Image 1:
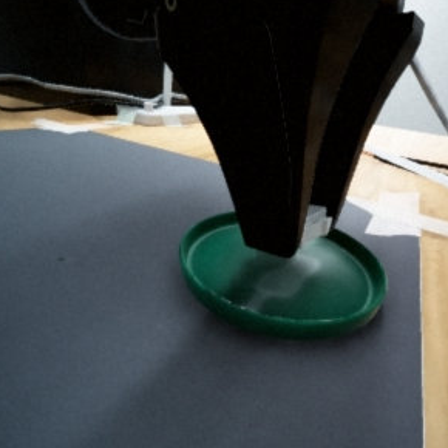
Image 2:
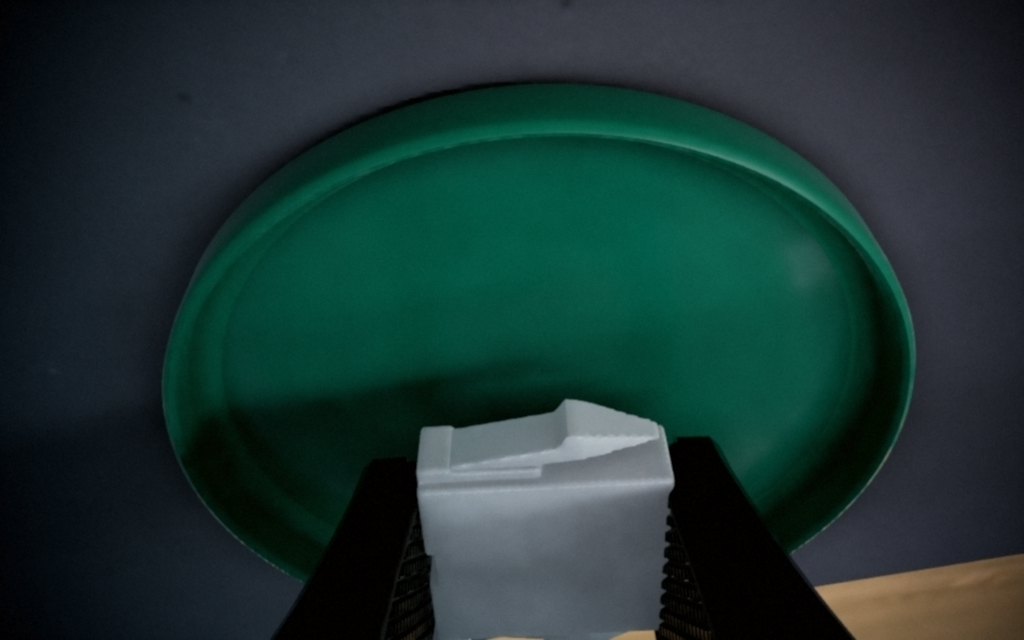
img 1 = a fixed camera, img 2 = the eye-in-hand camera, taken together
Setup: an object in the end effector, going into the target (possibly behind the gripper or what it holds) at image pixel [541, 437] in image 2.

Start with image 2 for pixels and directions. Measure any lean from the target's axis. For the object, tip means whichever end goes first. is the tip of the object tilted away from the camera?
yes
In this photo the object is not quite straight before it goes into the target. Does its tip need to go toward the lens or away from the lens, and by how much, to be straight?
Toward the lens, 11.5°
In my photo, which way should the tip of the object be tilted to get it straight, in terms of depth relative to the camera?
Toward the camera
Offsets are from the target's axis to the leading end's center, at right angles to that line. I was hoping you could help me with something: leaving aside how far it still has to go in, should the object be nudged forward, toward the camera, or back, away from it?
forward
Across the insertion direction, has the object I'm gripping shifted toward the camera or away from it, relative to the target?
It has shifted away from the camera.
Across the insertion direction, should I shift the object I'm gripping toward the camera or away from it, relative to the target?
I should shift it toward the camera.
